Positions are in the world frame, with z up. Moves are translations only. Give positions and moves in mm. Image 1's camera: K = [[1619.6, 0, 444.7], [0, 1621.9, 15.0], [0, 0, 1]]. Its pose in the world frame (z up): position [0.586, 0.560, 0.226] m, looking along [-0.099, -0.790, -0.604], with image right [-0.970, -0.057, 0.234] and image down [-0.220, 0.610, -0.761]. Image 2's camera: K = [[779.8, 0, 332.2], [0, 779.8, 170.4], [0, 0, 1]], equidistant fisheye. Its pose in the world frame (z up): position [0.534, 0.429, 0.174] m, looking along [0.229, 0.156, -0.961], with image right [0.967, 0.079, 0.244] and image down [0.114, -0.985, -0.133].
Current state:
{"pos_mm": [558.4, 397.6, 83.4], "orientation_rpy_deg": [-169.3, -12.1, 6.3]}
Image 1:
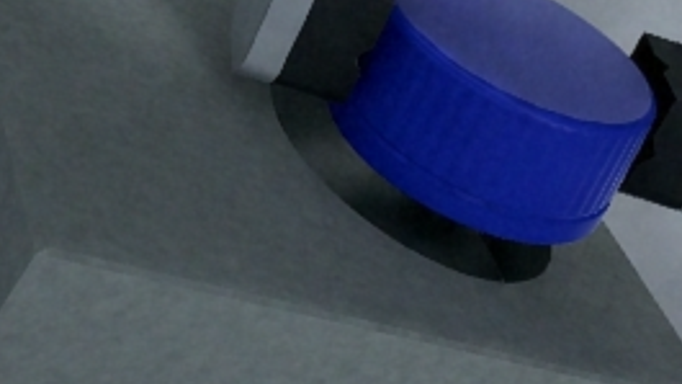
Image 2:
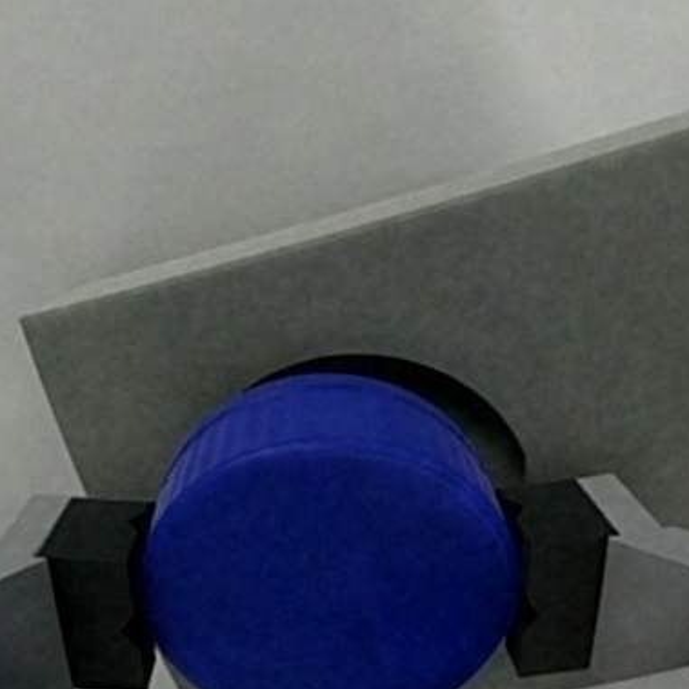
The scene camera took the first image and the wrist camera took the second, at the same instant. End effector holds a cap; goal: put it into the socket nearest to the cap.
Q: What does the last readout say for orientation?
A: [-169.3, -12.1, 6.3]
